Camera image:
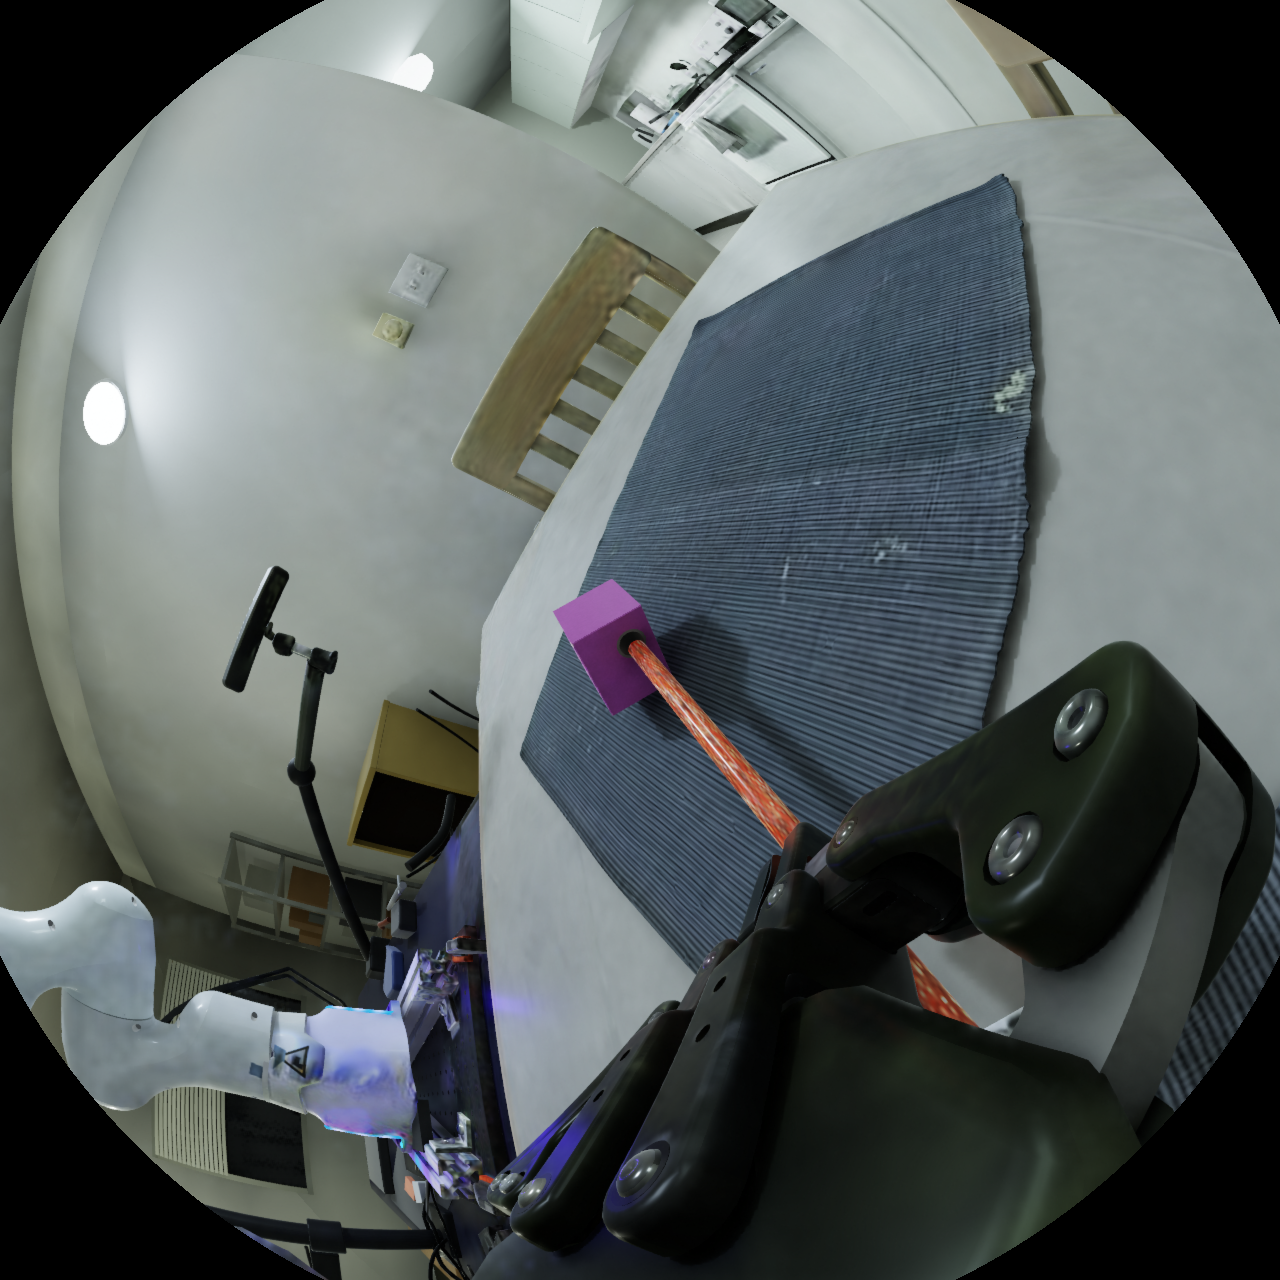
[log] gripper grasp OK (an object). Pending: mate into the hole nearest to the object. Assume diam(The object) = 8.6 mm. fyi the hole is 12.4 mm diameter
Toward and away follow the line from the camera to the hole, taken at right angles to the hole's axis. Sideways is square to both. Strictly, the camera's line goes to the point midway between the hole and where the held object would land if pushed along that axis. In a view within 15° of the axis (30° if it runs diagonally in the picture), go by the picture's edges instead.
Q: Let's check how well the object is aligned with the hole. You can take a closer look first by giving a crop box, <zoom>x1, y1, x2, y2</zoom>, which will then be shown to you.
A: <zoom>590, 610, 690, 710</zoom>
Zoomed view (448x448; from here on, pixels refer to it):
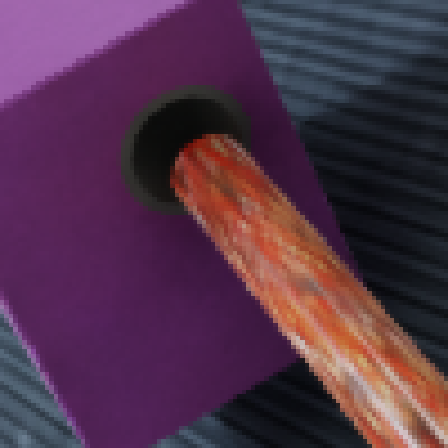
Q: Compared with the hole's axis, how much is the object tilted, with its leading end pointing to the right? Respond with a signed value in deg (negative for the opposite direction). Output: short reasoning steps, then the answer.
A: Leading end at (208, 170)
50 mm back along its center line: (398, 400)
If it were straight, that would be at (407, 397)
The difference has a component of 9.0 px to the left
At about 11.38 px/mm, that's 9.0 / 11.38 = 0.8 mm
Its rear end leans asin(0.8 / 50) = 1° that way, so its leading end points to the right
Answer: 1
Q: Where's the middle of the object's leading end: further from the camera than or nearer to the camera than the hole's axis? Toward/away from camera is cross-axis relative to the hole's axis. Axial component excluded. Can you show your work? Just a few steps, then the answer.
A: Leading end at (208, 170), hole at (187, 150)
Gap along the axis ≈ 2.0 mm
Pushed straight in, it lands at (202, 162)
Its miss has a component of 19.2 px further from the camera
Scale that way ≈ 7.96 px/mm
Offset = 19.2 / 7.96 = 2.4 mm
Answer: Further
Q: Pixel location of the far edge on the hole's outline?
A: (219, 187)
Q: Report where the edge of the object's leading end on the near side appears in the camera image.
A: (185, 144)
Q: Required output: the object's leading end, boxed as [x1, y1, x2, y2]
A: [170, 133, 246, 207]
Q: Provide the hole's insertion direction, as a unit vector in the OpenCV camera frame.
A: [-0.35, -0.38, 0.85]
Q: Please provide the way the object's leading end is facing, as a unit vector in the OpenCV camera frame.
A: [-0.34, -0.39, 0.86]
